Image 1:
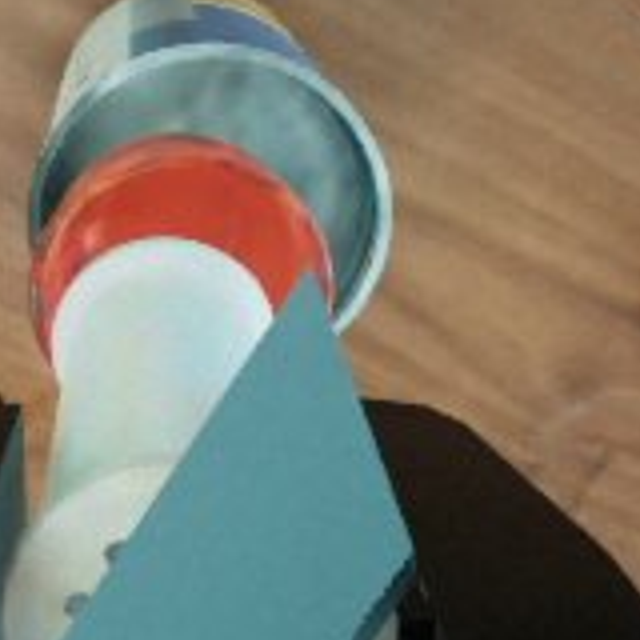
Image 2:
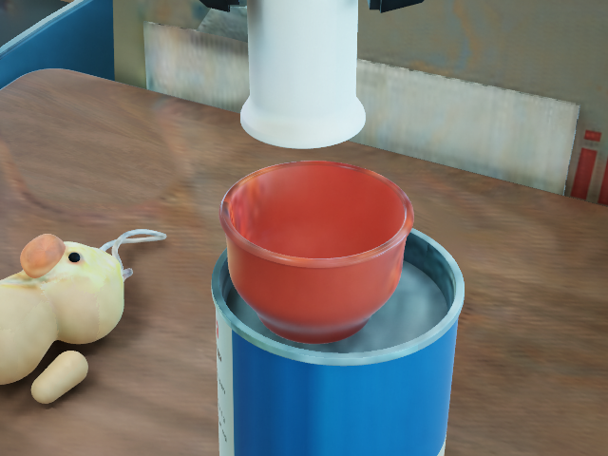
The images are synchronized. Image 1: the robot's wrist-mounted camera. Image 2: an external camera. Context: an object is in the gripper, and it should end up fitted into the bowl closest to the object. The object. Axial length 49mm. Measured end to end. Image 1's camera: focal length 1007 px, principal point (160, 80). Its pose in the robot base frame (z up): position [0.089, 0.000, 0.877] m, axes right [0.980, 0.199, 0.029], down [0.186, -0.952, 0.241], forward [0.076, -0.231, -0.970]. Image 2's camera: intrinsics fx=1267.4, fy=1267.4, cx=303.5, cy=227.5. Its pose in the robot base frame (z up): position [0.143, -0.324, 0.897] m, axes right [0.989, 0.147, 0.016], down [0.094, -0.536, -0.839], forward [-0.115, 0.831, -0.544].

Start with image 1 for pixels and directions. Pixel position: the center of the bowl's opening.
(181, 299)
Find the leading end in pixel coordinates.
(164, 341)
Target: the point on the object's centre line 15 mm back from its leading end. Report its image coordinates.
(166, 403)
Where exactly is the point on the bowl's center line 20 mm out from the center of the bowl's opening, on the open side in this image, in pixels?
(189, 366)
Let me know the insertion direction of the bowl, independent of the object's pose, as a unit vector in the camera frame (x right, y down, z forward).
[-0.03, -0.24, 0.97]
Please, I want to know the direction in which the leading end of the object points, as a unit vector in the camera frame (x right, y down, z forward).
[-0.01, -0.23, 0.97]
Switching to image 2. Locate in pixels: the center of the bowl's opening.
(316, 207)
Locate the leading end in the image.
(302, 119)
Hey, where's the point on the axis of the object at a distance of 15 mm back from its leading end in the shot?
(302, 61)
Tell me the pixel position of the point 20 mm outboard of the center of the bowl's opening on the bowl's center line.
(318, 134)
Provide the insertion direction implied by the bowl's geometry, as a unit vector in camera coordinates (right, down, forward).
[-0.02, 0.84, 0.54]
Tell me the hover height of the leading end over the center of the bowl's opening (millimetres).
21.6 mm
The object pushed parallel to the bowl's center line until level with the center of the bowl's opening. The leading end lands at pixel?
(301, 197)
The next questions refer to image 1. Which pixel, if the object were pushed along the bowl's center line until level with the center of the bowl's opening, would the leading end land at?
(159, 271)
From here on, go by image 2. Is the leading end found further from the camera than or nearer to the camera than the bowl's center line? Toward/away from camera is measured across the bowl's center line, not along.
Further
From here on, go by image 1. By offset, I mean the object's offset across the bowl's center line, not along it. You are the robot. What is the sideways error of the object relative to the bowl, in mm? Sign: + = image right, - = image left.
-3.0 mm
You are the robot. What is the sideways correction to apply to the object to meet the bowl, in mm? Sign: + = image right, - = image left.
+3.0 mm
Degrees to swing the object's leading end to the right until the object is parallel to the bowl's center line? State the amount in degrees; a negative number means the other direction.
-1
